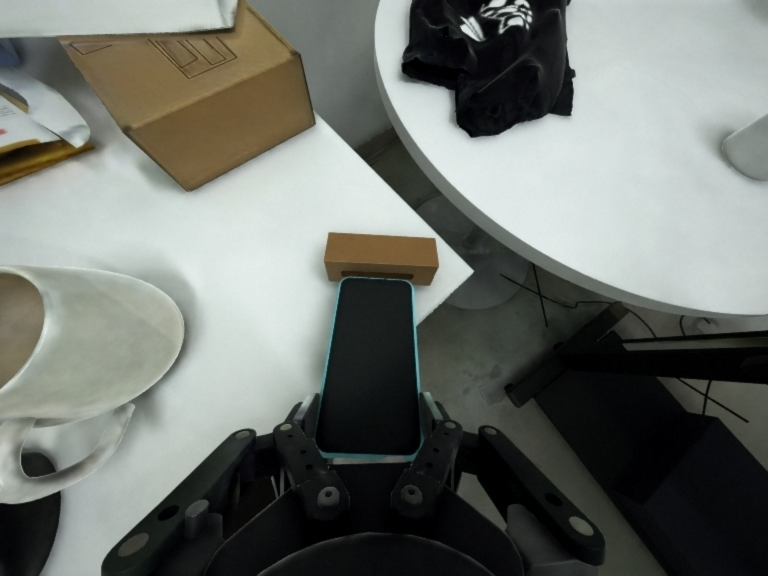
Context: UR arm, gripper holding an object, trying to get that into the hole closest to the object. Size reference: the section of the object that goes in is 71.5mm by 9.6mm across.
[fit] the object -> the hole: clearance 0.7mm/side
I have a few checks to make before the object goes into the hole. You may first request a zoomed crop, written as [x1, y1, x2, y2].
[220, 200, 540, 520]
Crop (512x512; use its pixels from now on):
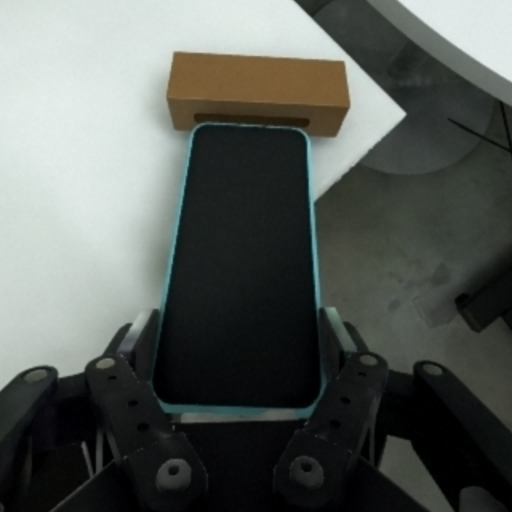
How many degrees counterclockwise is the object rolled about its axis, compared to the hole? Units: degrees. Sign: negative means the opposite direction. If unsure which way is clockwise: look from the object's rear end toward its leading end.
1
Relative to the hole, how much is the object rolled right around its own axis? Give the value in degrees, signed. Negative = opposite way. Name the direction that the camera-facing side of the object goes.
-1
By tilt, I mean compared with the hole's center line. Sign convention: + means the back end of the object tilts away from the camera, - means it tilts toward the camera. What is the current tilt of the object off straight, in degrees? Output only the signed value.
-5
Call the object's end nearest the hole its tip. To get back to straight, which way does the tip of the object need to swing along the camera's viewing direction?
Toward the camera
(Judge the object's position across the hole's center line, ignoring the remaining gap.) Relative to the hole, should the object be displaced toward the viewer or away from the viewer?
Away from the viewer
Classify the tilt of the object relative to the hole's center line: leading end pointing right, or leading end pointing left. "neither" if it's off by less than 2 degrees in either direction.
neither
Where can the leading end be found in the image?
[250, 127]
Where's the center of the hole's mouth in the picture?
[252, 120]
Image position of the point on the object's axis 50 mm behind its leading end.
[246, 201]
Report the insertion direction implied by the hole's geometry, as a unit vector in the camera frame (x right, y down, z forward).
[0.01, -0.86, 0.51]
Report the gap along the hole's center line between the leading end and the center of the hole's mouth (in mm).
7.4 mm
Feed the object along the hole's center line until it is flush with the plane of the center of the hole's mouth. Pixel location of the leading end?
[251, 117]
